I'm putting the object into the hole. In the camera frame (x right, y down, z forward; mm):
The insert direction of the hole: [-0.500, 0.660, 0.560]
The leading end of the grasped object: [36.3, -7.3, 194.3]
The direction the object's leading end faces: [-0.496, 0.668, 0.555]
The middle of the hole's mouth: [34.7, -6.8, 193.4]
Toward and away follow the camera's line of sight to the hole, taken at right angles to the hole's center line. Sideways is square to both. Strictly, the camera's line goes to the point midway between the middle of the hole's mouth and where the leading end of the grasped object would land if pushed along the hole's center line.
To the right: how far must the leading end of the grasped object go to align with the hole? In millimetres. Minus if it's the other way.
-0.8

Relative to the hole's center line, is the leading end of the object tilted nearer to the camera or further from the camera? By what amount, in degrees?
0 degrees

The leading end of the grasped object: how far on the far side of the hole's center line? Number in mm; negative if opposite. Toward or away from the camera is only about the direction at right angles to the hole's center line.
1.6
